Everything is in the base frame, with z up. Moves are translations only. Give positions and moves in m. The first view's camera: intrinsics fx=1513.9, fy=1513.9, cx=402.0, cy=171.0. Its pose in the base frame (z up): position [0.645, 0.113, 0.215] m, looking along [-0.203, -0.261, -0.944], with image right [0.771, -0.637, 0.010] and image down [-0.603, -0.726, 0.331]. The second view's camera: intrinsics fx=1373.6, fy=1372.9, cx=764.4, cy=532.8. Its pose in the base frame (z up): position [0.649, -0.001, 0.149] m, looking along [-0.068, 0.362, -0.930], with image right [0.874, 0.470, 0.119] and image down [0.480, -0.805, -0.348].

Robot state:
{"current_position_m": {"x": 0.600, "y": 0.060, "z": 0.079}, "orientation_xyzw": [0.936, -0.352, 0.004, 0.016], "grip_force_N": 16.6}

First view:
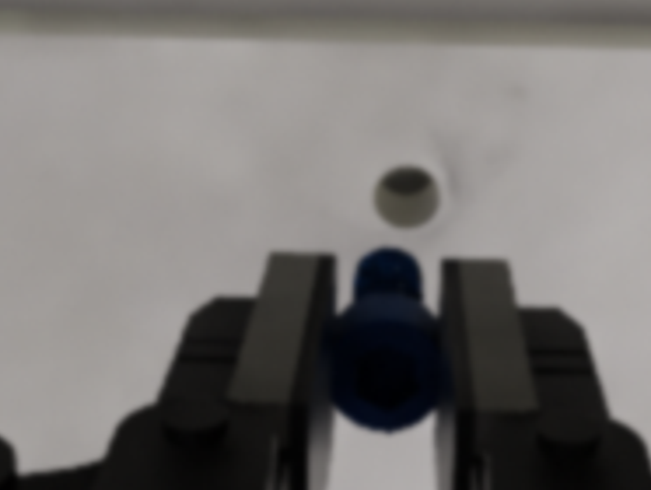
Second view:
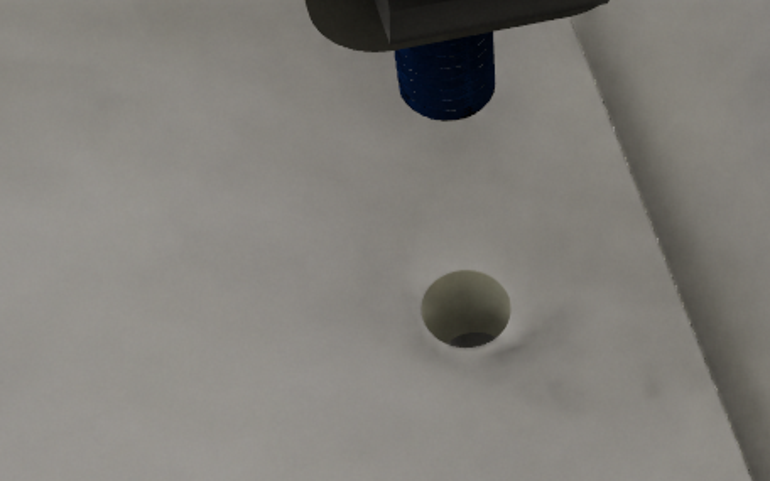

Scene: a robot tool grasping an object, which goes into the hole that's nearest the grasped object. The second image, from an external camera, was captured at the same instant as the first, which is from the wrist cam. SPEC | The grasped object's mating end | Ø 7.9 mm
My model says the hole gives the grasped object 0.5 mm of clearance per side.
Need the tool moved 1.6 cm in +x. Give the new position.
{"x": 0.616, "y": 0.060, "z": 0.079}
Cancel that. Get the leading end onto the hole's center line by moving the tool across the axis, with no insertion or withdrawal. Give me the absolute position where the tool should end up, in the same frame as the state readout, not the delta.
{"x": 0.601, "y": 0.057, "z": 0.079}
